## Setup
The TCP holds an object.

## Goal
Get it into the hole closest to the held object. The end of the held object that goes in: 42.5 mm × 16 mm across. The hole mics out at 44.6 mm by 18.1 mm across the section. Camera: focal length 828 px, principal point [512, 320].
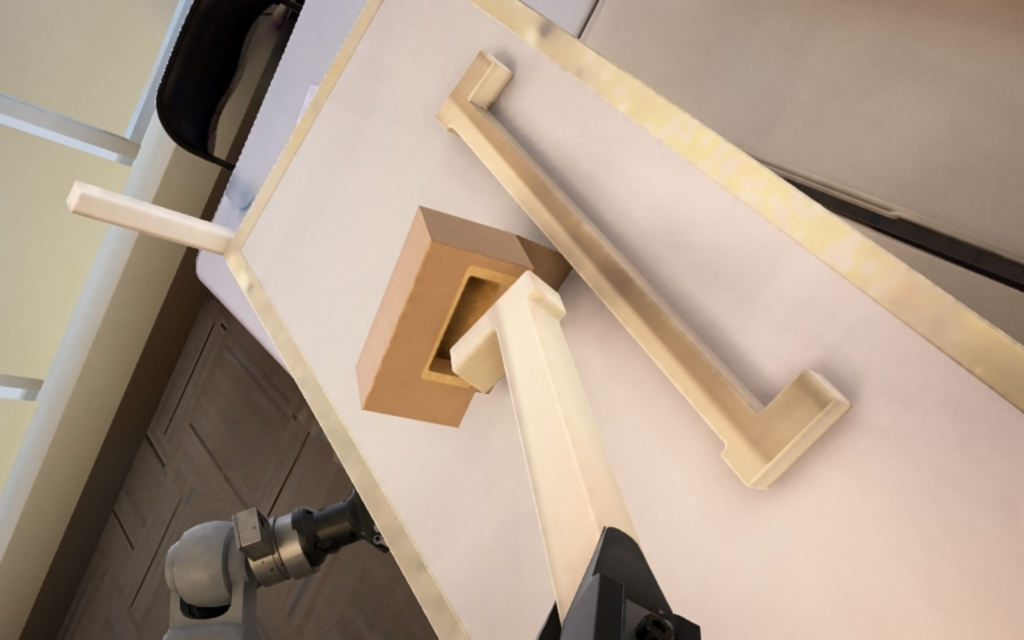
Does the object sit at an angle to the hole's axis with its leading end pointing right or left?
Right
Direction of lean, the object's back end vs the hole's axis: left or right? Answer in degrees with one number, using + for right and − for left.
-5
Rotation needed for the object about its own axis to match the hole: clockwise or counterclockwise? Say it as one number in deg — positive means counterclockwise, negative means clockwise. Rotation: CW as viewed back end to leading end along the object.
20
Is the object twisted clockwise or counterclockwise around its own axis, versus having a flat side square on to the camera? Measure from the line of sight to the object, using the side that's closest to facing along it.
Counterclockwise
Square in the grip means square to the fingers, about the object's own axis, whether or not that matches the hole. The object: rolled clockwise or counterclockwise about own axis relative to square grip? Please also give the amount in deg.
15 degrees clockwise
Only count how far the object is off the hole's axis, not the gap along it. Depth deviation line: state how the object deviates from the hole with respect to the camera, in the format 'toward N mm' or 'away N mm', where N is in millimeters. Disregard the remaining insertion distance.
toward 10.7 mm
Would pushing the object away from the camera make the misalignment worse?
No
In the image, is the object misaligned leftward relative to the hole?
No
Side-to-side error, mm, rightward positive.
13.0 mm
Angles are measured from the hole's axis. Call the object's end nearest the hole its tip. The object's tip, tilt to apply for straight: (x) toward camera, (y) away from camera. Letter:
x
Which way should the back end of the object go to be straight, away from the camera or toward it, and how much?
Away from the camera, 7 degrees.
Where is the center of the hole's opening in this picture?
[469, 329]
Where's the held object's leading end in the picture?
[503, 321]
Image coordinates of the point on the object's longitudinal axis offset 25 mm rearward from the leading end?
[512, 355]
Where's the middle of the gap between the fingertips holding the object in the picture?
[591, 559]
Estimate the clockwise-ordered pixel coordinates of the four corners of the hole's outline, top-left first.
[469, 275], [512, 286], [469, 379], [427, 370]
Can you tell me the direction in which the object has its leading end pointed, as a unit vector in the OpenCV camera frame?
[-0.12, -0.46, 0.88]
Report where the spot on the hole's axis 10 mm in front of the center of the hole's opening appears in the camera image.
[474, 343]
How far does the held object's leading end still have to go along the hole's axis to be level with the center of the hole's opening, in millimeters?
19.3 mm
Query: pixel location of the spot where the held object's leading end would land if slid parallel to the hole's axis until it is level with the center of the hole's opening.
[492, 295]
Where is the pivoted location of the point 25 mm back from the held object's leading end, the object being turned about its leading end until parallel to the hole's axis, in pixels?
[520, 360]
